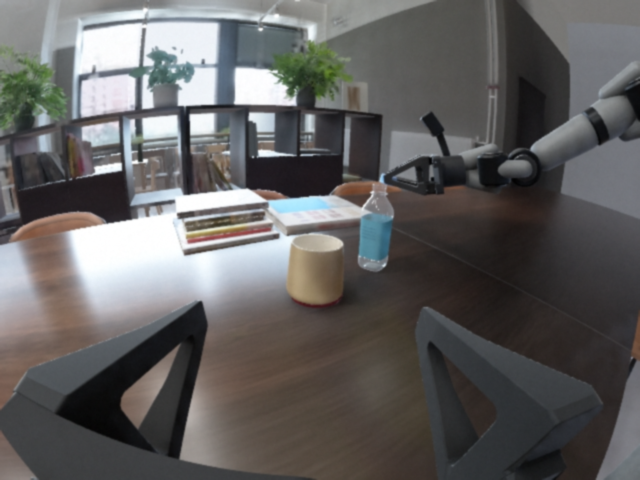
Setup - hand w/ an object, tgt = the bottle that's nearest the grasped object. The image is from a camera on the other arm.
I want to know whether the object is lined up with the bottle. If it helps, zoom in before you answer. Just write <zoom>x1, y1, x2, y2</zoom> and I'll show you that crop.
<zoom>330, 100, 430, 200</zoom>
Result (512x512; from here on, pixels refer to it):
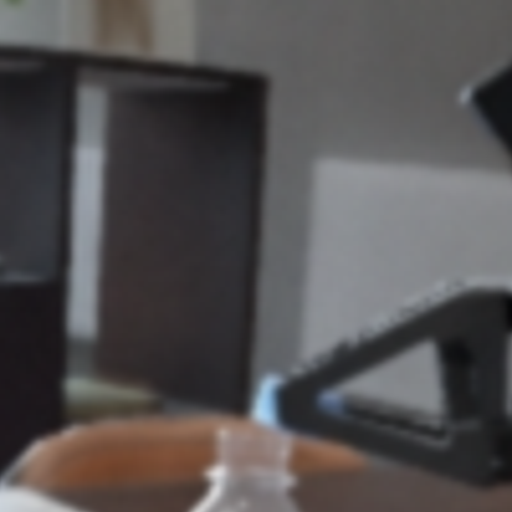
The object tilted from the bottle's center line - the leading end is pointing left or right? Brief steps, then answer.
Leading end at (294, 429)
10 mm back along its center line: (301, 403)
If it were straight, that would be at (296, 402)
The difference has a component of 5.4 px right
At about 2.78 px/mm, that's 5.4 / 2.78 = 1.9 mm
Its back end leans asin(1.9 / 10) = 11° that way, so its leading end points left
Answer: left
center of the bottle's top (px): (255, 432)
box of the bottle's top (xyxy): [218, 426, 291, 439]
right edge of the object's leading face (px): (335, 441)
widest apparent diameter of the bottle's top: 74 px
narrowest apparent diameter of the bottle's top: 12 px
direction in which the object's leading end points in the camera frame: [-0.22, 0.90, 0.38]
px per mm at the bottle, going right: 2.7
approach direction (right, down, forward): [-0.03, 0.94, 0.35]
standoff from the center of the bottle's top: 2.9 mm
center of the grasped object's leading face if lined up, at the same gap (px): (255, 424)
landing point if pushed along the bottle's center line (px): (293, 437)
